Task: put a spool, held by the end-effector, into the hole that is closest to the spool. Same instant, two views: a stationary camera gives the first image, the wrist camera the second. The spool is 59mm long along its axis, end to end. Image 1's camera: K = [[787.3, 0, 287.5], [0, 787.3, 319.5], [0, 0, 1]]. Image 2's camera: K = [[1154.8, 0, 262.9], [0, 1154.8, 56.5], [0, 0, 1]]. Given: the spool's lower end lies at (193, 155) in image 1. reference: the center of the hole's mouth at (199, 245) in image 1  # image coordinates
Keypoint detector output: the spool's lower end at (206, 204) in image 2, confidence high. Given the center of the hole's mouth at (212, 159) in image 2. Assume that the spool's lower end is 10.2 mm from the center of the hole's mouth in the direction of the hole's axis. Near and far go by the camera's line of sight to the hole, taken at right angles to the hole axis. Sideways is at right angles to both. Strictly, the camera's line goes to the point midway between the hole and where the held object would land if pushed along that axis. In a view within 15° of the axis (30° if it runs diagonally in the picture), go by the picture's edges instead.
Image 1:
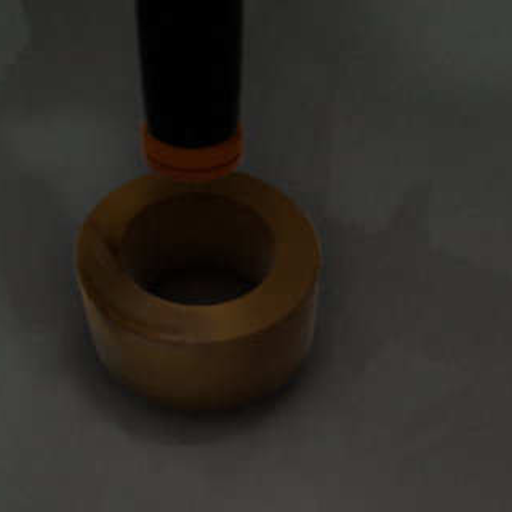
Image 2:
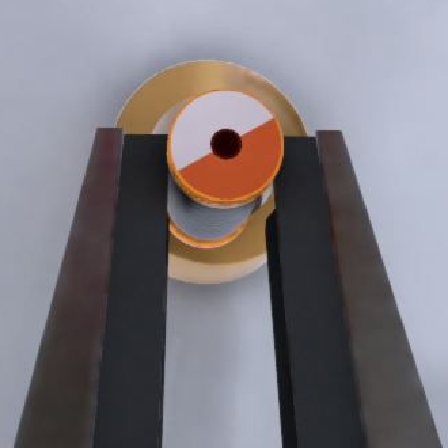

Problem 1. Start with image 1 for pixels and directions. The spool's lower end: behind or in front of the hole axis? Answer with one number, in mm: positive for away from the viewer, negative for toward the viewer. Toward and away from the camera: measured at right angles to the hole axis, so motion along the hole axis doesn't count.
13

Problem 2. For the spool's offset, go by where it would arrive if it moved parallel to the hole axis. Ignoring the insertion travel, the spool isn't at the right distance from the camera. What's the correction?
Bring it closer to the camera.
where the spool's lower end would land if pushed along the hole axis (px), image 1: (196, 198)

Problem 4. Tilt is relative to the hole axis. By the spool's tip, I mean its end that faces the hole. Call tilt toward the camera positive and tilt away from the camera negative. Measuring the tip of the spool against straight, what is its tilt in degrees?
+6.1°

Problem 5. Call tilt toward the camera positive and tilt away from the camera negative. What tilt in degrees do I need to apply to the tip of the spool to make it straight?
-6.1°
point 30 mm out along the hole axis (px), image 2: (231, 113)
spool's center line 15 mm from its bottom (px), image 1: (191, 77)
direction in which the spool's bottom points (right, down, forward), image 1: [-0.06, 0.71, 0.70]

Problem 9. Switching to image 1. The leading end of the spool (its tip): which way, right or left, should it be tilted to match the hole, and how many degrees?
Right, 2.2°

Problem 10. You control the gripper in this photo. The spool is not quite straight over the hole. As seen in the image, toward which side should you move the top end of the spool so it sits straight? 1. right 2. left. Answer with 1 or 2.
2
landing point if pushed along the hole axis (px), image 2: (200, 216)

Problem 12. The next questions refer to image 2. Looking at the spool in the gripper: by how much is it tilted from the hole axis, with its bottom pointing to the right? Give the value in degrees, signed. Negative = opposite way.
1.0

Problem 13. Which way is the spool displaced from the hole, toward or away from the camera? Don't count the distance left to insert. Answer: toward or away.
toward

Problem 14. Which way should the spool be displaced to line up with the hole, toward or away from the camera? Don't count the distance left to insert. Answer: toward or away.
away
